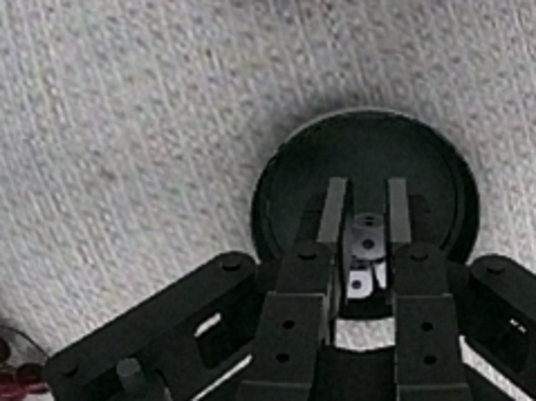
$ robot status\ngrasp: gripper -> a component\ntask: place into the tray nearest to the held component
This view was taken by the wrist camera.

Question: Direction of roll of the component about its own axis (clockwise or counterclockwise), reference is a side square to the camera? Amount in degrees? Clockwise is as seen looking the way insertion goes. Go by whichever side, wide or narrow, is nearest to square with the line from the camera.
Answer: counterclockwise, 2°
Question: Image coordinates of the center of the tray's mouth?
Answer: [368, 225]
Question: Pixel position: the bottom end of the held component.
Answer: [369, 228]
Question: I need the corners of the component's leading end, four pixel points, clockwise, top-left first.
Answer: [352, 212], [386, 214], [385, 243], [352, 241]
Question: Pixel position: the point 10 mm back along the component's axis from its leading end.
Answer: [368, 242]
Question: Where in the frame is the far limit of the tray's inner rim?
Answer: [394, 315]
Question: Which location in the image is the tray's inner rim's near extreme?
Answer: [339, 118]
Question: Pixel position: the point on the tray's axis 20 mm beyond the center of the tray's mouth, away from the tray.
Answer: [375, 250]
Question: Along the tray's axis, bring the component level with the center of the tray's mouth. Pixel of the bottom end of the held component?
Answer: [368, 226]
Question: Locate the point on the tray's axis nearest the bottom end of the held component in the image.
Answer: [368, 227]
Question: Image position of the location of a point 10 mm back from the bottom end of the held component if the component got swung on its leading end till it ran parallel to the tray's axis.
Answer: [372, 240]
